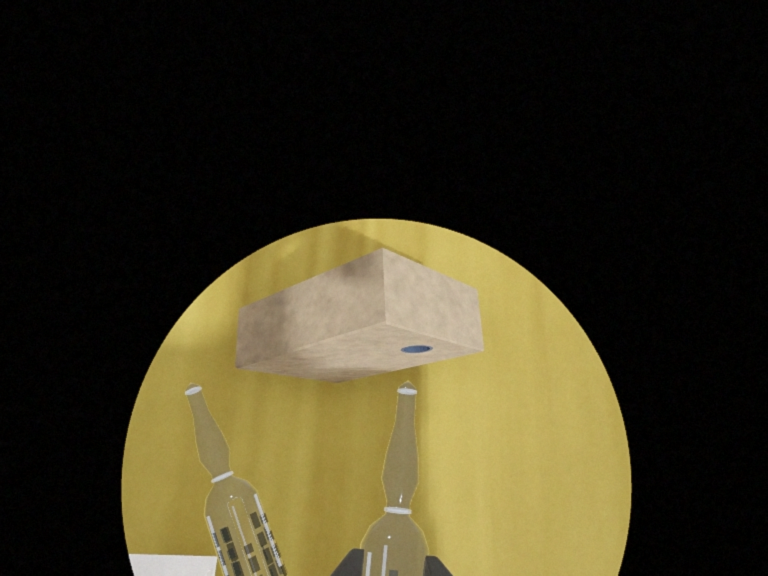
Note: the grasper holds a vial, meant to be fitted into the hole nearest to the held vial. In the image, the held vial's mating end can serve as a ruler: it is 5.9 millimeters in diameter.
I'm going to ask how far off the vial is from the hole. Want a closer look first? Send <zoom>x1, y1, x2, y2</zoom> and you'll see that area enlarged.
<zoom>280, 300, 500, 520</zoom>
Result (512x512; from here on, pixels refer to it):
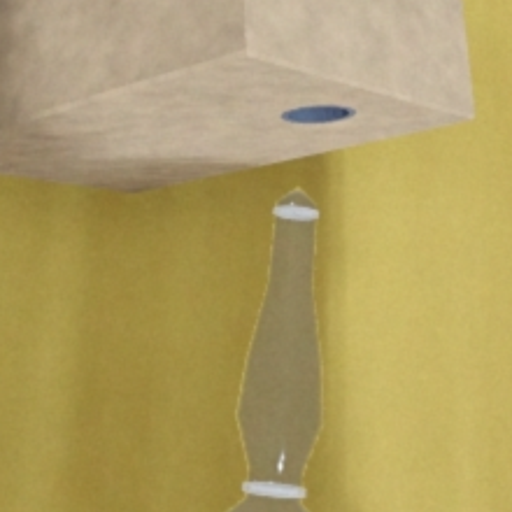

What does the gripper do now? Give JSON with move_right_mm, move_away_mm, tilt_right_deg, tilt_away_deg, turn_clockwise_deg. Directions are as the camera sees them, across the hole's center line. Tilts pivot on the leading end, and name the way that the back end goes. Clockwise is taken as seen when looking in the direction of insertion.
{"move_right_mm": 2.9, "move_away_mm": -0.3, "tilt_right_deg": 8, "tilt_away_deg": -1, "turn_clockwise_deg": 0}
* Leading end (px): (298, 186)
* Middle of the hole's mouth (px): (318, 114)
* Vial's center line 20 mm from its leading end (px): (283, 370)
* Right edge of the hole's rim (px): (349, 113)
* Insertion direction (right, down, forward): [-0.04, -0.93, 0.35]
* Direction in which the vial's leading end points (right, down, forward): [0.09, -0.94, 0.33]
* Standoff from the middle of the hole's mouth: 8.2 mm
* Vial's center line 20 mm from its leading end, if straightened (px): (308, 370)
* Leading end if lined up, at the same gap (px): (323, 184)
